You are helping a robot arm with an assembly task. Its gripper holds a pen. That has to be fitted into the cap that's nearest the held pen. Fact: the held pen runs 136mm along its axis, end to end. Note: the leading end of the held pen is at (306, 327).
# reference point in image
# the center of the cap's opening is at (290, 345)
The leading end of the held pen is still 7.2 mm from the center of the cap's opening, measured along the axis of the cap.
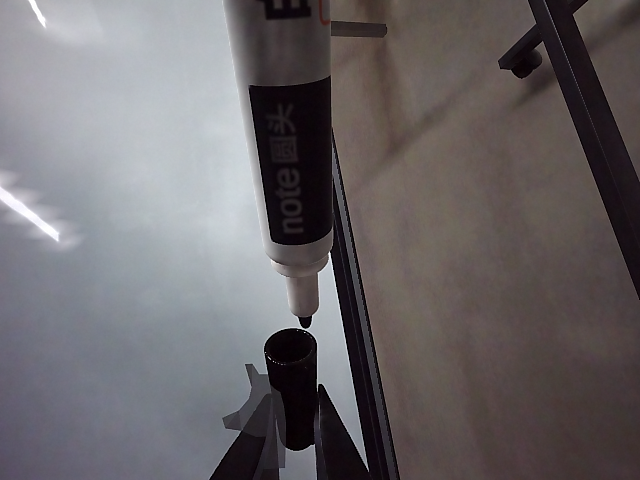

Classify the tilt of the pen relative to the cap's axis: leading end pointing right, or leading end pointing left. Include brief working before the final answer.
Leading end at (306, 327)
50 mm back along its center line: (289, 137)
If it were straight, that would be at (296, 125)
The difference has a component of 8.9 px left
At about 5.42 px/mm, that's 8.9 / 5.42 = 1.6 mm
Its rear end leans asin(1.6 / 50) = 2° that way, so its leading end points right
Final answer: right
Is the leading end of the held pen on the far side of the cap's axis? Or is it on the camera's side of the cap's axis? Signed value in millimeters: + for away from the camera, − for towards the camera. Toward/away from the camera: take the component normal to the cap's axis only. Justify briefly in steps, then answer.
Leading end at (306, 327), cap at (290, 345)
Gap along the axis ≈ 7.2 mm
Pushed straight in, it lands at (307, 348)
Its miss has a component of 4.2 px towards the camera
Scale that way ≈ 2.66 px/mm
Offset = 4.2 / 2.66 = 1.6 mm
Final answer: -1.6
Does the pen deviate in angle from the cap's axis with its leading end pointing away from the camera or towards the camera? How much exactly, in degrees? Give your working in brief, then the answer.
If it were straight, the pen would be seen about 50° from end-on
It's seen about 40° from end-on
Its rear end leans 50 - 40 = 10° towards the camera, so its leading end points away from the camera
Final answer: away, 10°
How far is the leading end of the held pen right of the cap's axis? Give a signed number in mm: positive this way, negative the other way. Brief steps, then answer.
Leading end at (306, 327), cap at (290, 345)
Gap along the axis ≈ 7.2 mm
Pushed straight in, it lands at (307, 348)
Its miss has a component of 16.3 px right
Scale that way ≈ 3.75 px/mm
Offset = 16.3 / 3.75 = 4.3 mm
Final answer: 4.3
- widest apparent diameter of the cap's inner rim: 44 px
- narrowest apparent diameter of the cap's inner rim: 31 px
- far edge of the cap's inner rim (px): (290, 330)
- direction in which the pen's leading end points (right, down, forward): [0.04, 0.81, 0.59]
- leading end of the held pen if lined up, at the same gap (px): (288, 324)
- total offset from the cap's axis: 4.6 mm
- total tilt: 9°
